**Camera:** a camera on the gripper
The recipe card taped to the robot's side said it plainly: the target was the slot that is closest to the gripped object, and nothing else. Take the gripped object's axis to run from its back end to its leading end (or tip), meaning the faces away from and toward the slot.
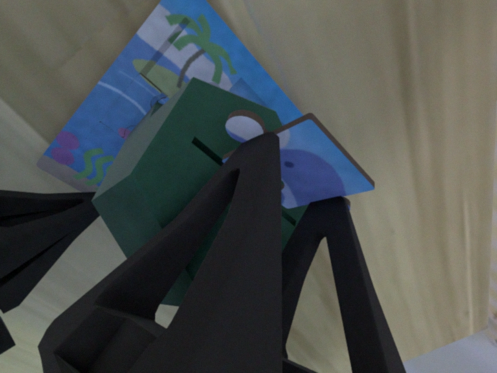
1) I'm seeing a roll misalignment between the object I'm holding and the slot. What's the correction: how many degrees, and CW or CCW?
4° CW
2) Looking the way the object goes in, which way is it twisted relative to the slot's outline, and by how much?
Counterclockwise, 4°
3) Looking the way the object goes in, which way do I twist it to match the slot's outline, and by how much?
Clockwise, 4°
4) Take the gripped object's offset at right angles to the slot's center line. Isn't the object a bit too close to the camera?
Yes
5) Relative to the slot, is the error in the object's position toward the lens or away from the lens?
Toward the lens
